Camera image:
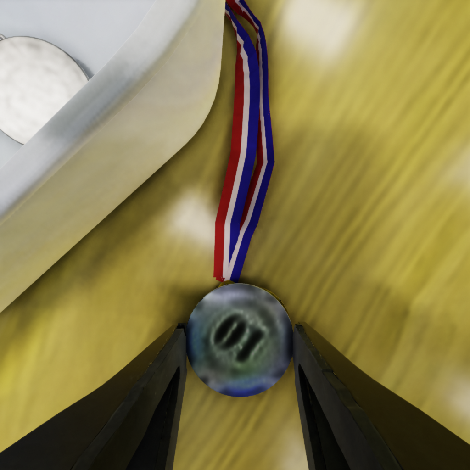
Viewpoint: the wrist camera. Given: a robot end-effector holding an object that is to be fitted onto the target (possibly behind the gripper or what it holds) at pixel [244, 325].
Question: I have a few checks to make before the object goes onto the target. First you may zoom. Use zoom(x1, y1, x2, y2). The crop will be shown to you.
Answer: zoom(190, 280, 360, 450)
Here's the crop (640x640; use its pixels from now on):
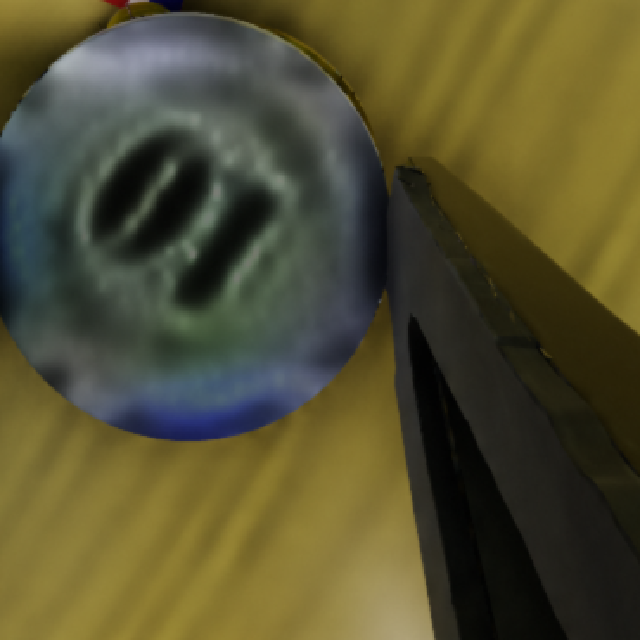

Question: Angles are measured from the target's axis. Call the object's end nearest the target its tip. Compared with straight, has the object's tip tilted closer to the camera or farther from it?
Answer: Farther from the camera.

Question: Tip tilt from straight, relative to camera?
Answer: 12° away from the camera.

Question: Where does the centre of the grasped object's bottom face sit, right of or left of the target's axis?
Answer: left

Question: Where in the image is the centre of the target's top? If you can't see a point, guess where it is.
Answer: (206, 172)

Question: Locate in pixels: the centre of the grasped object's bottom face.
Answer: (185, 214)

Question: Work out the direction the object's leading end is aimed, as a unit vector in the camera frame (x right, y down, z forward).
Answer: [0.03, 0.10, 0.99]

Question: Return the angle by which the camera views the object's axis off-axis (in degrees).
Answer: 17°

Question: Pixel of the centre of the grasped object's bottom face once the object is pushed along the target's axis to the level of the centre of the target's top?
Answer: (187, 173)

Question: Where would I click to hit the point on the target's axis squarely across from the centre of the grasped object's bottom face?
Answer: (206, 212)
